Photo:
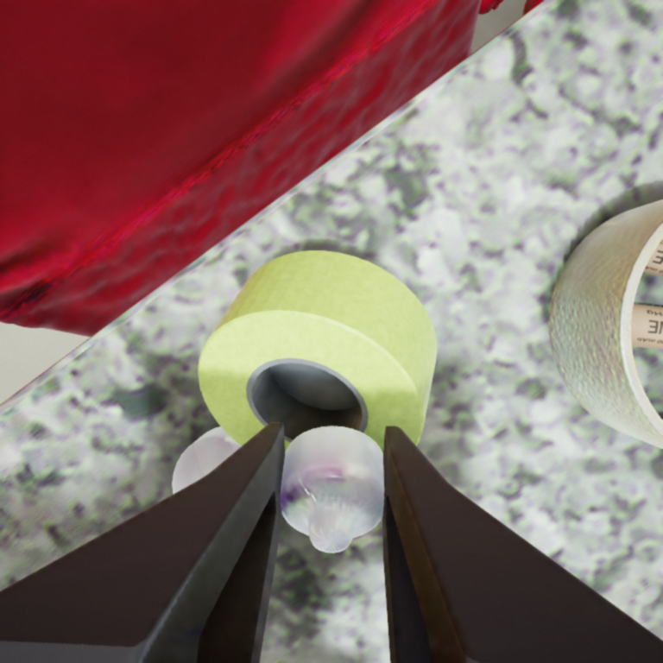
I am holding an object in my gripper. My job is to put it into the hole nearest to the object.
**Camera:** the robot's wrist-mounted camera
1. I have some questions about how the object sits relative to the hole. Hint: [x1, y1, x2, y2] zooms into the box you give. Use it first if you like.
[190, 300, 520, 630]
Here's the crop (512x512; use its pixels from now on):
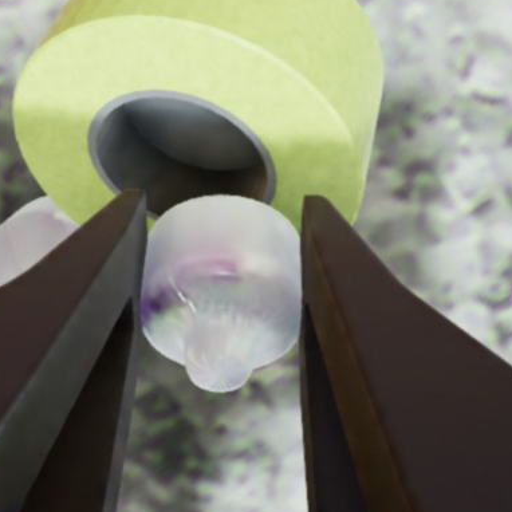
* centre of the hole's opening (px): [180, 165]
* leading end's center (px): [224, 249]
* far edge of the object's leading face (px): [205, 300]
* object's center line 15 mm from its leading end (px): [220, 336]
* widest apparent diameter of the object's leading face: 159 px
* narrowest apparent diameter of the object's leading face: 110 px
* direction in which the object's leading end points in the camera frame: [0.04, -0.57, 0.82]
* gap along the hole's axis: 11.6 mm
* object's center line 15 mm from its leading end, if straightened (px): [195, 338]

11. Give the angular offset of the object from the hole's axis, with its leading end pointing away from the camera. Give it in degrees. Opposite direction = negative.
+7

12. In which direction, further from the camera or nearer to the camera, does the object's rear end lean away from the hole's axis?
nearer

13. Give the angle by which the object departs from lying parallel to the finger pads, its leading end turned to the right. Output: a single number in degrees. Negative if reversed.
0

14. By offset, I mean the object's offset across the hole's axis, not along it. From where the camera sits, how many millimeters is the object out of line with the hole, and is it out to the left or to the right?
10.4 mm, to the right

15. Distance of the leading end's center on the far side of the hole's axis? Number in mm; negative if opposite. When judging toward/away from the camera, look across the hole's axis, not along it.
+0.5

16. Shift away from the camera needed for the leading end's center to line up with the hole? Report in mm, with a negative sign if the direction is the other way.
-0.5

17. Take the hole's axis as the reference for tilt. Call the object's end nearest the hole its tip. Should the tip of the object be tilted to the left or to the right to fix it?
The tip should be tilted to the right.
